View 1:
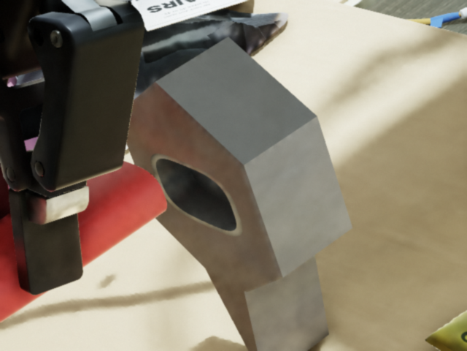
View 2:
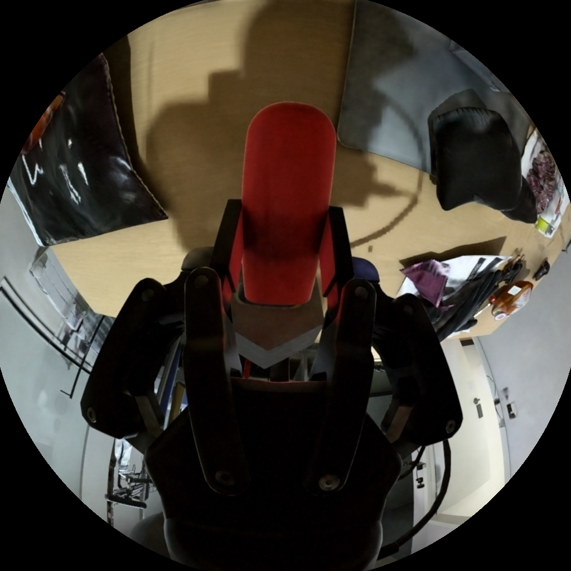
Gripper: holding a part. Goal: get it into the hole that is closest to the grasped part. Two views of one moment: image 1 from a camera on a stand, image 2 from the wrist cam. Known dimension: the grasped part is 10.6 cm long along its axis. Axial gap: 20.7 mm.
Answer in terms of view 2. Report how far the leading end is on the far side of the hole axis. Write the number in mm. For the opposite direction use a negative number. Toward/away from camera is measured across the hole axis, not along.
-16.4

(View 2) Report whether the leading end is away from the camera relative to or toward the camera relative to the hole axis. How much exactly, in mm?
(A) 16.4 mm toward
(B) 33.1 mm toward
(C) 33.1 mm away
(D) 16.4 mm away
A

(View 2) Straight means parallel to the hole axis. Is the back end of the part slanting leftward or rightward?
It slants leftward.

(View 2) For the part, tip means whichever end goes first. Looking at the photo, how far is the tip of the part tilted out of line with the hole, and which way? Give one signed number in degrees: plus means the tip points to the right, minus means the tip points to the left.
4°

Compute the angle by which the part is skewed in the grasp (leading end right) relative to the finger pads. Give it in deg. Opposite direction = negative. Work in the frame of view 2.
1

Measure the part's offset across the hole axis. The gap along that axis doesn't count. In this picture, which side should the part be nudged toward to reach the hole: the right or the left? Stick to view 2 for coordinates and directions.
It should be nudged toward the left.

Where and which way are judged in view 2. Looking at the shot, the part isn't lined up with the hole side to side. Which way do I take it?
Left

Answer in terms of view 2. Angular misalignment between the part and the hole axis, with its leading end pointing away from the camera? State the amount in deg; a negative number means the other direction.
1
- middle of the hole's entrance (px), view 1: (195, 194)
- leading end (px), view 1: (130, 181)
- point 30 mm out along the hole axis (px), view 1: (131, 236)
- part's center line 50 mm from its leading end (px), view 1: (22, 256)
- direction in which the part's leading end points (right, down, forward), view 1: [0.71, -0.51, 0.48]
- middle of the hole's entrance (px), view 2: (269, 293)
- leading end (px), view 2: (277, 292)
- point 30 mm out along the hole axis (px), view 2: (273, 264)
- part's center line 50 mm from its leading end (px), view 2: (283, 224)
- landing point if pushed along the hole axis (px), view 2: (274, 311)
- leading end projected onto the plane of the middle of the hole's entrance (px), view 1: (174, 153)
